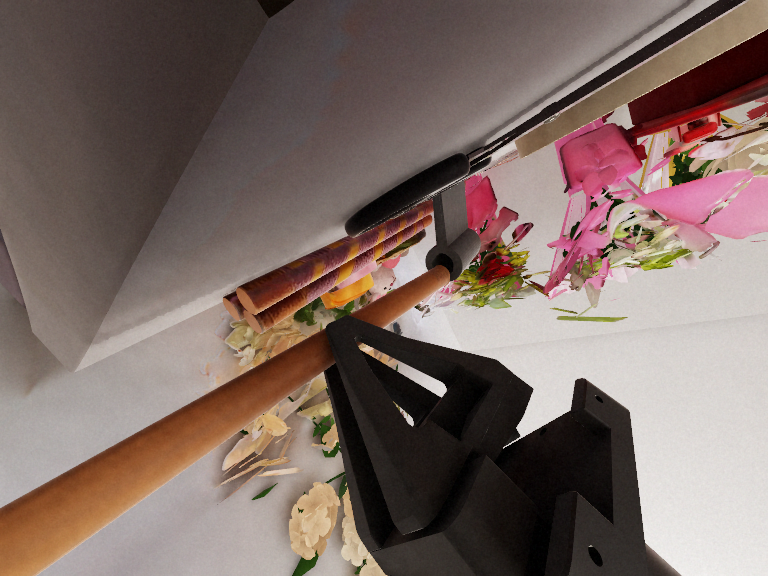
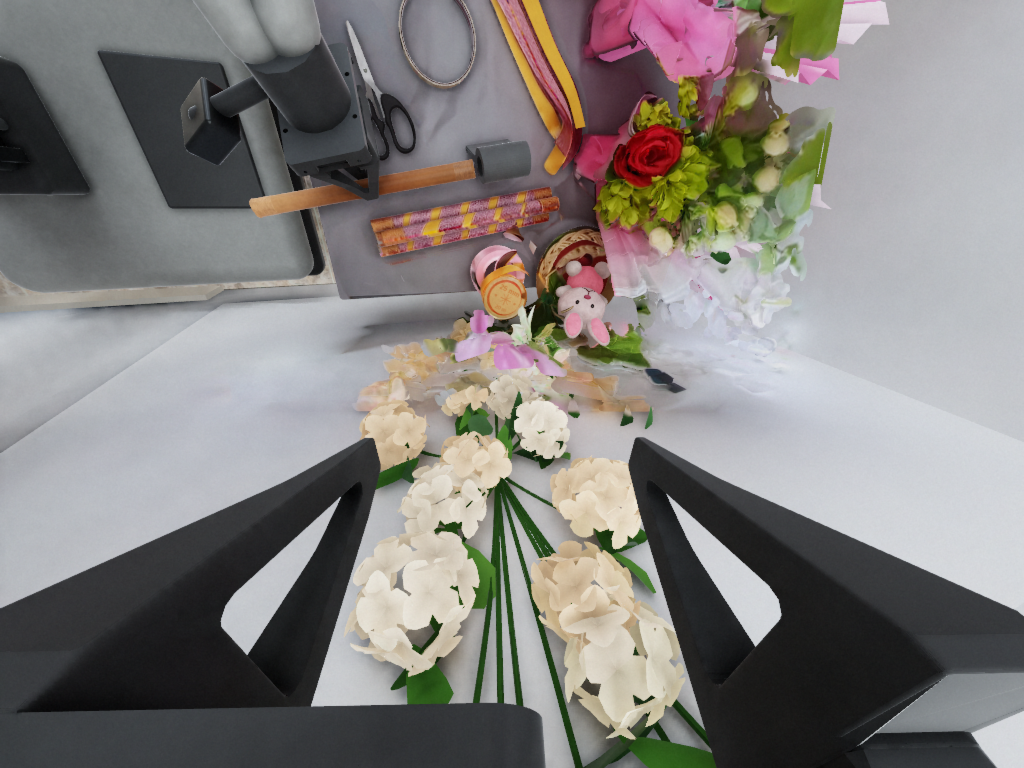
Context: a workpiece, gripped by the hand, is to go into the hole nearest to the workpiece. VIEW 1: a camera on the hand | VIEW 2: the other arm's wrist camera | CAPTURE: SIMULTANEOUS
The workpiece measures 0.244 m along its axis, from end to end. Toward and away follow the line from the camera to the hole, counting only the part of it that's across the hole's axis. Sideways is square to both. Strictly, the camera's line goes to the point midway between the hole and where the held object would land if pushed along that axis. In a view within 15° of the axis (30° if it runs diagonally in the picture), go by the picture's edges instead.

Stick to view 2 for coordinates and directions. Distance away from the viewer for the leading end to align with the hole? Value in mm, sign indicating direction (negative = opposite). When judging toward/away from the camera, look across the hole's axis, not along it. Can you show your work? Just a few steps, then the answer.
View 2: leading end at (474, 168), hole at (479, 166)
View 1: leading end at (440, 275), hole at (442, 264)
Let g be the gap along the axis, d the offset away from view 2's camera, and s the offset downward in view 2
s ≈ 1.2 mm
In view 2 it looks 6.8 mm out along the axis: 0.97 g + 0.24 d = 6.8
In view 1 it looks 5.5 mm across the axis (right is positive): -0.9 d - 0.44 s = 5.5
Solving: g = 8.7 mm, d = -6.7 mm
Final answer: 6.7
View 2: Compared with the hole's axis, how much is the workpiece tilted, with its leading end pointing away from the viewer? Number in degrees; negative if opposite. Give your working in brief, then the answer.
If it were straight, the workpiece would be seen about 77° from end-on
It's seen about 86° from end-on
Its back end leans 86 - 77 = 9° away from the viewer, so its leading end points toward the viewer
Final answer: -9
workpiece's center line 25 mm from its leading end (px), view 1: (426, 284)
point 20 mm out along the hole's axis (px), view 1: (433, 273)
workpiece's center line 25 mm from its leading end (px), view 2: (452, 172)
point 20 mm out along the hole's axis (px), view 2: (463, 169)
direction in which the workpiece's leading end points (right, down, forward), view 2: [0.98, -0.22, 0.05]
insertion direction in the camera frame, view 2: [0.94, -0.29, 0.18]
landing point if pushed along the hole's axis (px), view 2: (481, 167)
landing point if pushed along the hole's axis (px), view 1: (444, 271)
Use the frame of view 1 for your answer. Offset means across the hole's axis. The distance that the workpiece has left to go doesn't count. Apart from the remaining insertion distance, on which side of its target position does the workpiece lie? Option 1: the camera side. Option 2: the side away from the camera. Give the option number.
2
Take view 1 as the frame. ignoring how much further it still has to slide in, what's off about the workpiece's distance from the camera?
it's too far
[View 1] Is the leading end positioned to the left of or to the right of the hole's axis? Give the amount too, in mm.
5.4 mm right
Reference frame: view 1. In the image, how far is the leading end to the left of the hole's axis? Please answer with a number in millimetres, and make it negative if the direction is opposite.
-5.4
